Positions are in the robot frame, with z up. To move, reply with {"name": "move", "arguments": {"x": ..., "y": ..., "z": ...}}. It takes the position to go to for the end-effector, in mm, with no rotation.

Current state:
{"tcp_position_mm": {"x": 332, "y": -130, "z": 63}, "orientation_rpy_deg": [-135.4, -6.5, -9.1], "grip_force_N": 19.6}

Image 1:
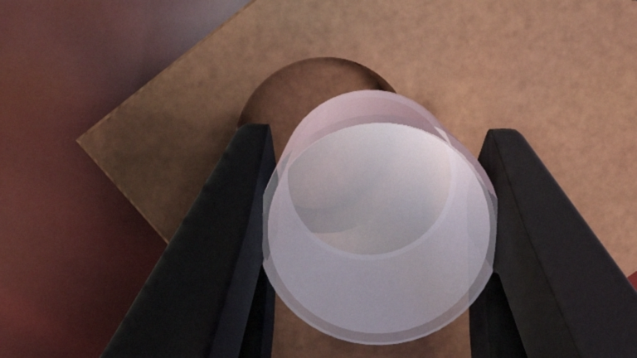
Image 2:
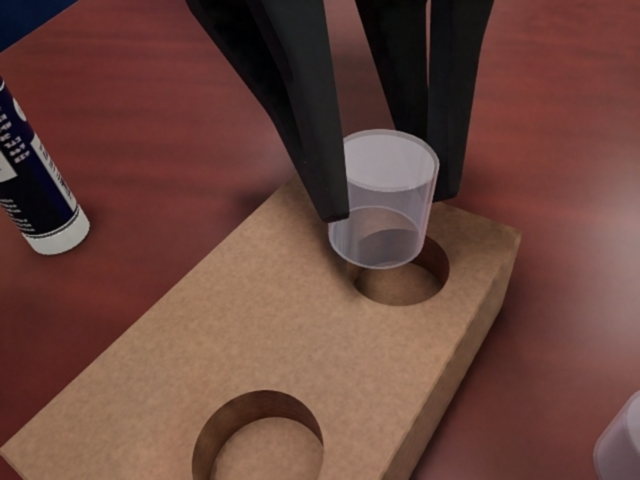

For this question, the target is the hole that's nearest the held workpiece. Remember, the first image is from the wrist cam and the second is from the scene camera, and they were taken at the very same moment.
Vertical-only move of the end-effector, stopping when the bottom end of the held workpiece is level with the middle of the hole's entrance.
{"name": "move", "arguments": {"x": 332, "y": -130, "z": 51}}
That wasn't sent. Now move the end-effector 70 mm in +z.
{"name": "move", "arguments": {"x": 332, "y": -130, "z": 133}}
